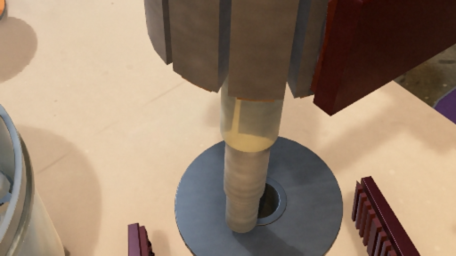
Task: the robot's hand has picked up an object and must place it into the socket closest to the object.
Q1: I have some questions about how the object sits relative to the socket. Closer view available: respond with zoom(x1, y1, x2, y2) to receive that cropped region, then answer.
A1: zoom(160, 126, 290, 256)
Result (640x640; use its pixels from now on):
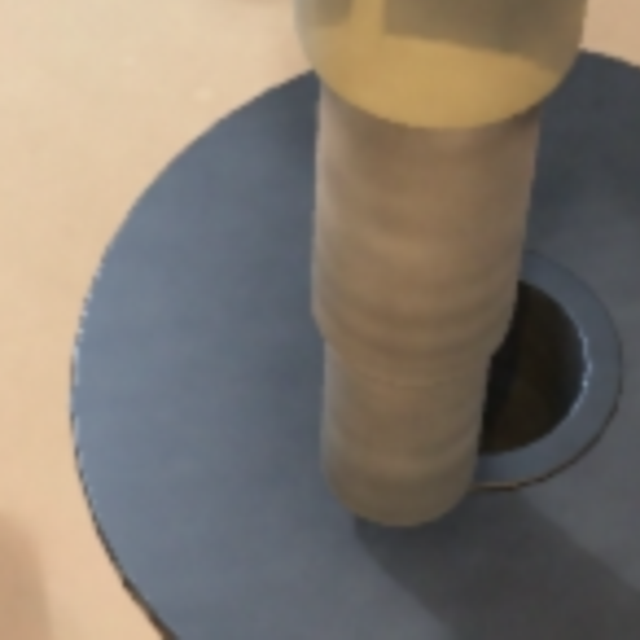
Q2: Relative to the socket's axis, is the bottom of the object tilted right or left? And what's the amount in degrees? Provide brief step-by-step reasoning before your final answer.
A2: Bottom at [397, 465]
30 mm back along its center line: [422, 187]
If it were straight, that would be at [385, 208]
The difference has a component of 37.2 px right
At about 17.93 px/mm, that's 37.2 / 17.93 = 2.1 mm
Its tail end leans asin(2.1 / 30) = 4° that way, so its bottom points left
Answer: left, 4°
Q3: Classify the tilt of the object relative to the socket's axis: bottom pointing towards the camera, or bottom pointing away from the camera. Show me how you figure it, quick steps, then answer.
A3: Bottom at [397, 465]
30 mm back along its center line: [422, 187]
If it were straight, that would be at [385, 208]
The difference has a component of 21.3 px away from the camera
At about 14.96 px/mm, that's 21.3 / 14.96 = 1.4 mm
Its tail end leans asin(1.4 / 30) = 3° that way, so its bottom points towards the camera
Answer: towards
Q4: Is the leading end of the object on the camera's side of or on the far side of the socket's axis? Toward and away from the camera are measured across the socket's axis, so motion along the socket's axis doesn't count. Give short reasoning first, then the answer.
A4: Bottom at [397, 465], socket at [481, 361]
Gap along the axis ≈ 1.5 mm
Pushed straight in, it lands at [397, 476]
Its miss has a component of 113.7 px towards the camera
Scale that way ≈ 13.44 px/mm
Offset = 113.7 / 13.44 = 8.5 mm
Answer: camera's side
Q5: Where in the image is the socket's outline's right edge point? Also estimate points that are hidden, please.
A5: [585, 360]
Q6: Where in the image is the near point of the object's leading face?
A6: [397, 534]
